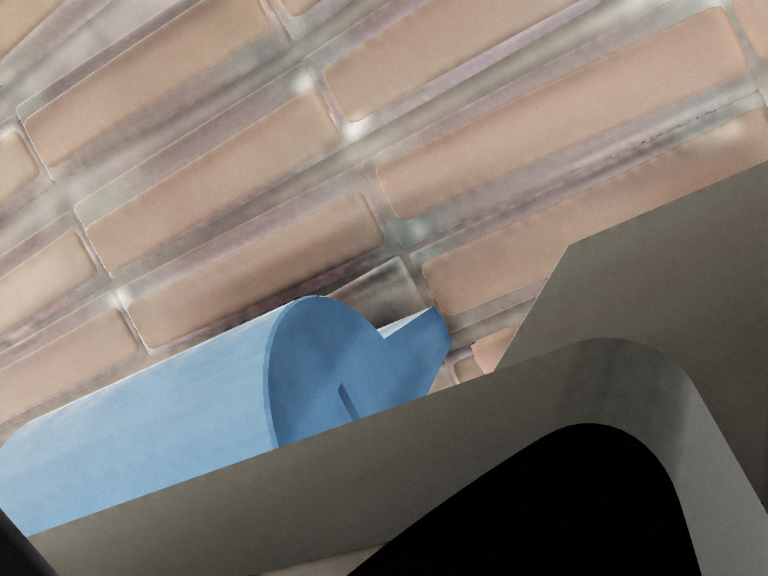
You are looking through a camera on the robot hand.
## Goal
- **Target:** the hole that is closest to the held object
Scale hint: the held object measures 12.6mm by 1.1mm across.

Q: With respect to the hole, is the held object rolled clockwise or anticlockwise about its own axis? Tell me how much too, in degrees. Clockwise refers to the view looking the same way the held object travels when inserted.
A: anticlockwise, 12°
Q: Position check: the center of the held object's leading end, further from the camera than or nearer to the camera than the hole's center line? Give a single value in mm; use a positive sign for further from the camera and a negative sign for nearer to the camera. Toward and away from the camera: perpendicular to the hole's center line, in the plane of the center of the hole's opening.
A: -2
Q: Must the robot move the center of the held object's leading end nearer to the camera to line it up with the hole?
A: no
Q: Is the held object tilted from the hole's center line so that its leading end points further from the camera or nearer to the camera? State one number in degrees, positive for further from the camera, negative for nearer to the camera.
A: 6
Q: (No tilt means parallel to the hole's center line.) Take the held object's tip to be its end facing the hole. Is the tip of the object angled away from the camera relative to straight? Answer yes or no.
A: yes
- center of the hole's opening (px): (359, 425)
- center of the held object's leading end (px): (489, 381)
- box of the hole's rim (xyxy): [338, 383, 383, 464]
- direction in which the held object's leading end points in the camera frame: [-0.77, 0.35, 0.54]
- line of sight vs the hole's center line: 59°
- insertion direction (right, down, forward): [-0.82, 0.36, 0.44]
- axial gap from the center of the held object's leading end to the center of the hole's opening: 23 mm
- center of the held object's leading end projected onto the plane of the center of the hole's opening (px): (353, 429)
